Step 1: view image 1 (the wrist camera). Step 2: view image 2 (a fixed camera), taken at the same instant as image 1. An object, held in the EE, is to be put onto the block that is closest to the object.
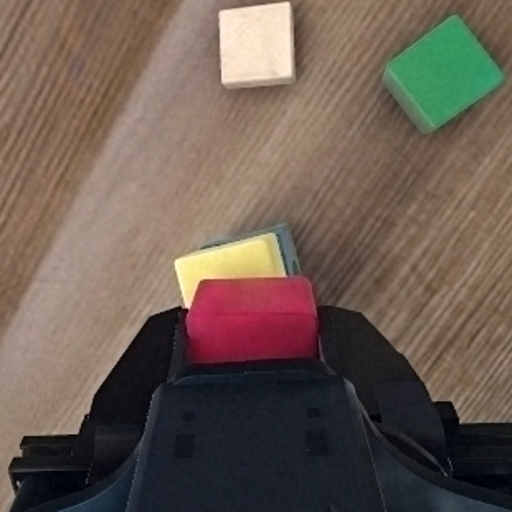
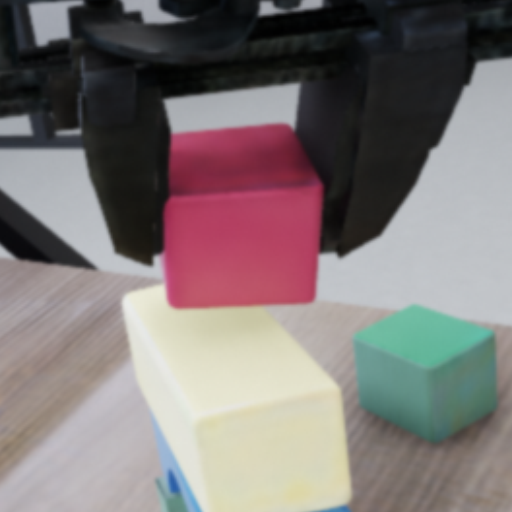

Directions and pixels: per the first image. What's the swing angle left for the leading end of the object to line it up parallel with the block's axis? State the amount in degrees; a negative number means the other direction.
-7
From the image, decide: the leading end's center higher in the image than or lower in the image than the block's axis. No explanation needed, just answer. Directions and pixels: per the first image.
Higher
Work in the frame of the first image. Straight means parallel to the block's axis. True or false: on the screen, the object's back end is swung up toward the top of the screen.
False
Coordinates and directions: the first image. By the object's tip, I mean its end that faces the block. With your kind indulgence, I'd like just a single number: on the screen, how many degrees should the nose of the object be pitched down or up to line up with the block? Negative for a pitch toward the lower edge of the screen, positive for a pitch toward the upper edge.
-10°
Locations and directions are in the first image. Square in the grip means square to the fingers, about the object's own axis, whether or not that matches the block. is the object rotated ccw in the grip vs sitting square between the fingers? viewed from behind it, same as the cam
no
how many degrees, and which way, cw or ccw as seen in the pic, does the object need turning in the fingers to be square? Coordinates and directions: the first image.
2° ccw
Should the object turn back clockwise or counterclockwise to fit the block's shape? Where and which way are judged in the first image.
counterclockwise
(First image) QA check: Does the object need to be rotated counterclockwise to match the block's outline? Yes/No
Yes
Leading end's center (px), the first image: (256, 326)
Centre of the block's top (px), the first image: (242, 345)
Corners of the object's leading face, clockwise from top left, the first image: (198, 277), (311, 274), (314, 375), (205, 375)
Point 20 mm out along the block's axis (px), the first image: (231, 363)
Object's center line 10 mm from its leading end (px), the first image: (256, 341)
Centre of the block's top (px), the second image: (213, 330)
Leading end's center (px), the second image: (229, 269)
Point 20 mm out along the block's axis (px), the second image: (201, 252)
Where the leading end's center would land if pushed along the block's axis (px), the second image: (235, 310)
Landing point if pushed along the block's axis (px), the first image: (261, 319)
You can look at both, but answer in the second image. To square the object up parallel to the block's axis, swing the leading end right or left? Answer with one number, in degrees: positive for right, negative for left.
7
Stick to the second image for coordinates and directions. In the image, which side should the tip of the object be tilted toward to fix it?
Right
